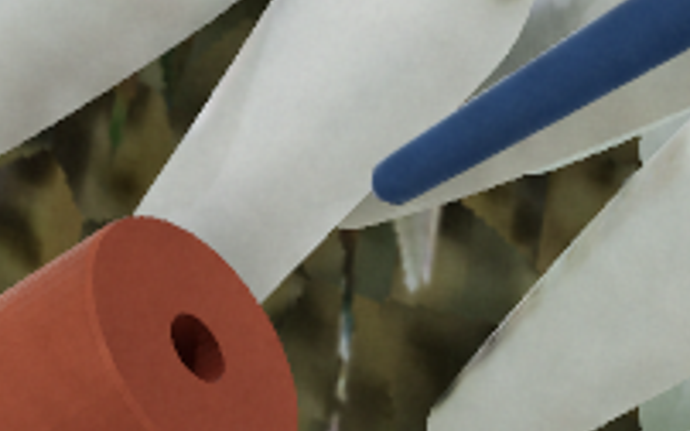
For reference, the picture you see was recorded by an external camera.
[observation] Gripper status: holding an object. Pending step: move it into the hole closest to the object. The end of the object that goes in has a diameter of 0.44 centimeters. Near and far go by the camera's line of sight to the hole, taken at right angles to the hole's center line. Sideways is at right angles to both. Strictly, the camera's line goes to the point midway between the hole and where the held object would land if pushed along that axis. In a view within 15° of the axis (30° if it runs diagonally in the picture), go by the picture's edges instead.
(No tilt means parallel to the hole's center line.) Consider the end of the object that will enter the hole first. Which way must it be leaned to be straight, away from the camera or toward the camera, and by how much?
Toward the camera, 5°

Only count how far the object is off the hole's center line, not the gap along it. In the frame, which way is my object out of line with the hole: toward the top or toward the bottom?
top

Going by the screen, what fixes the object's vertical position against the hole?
Bring it lower

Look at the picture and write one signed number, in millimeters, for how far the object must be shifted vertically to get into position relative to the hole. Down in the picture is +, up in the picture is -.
+2.5 mm
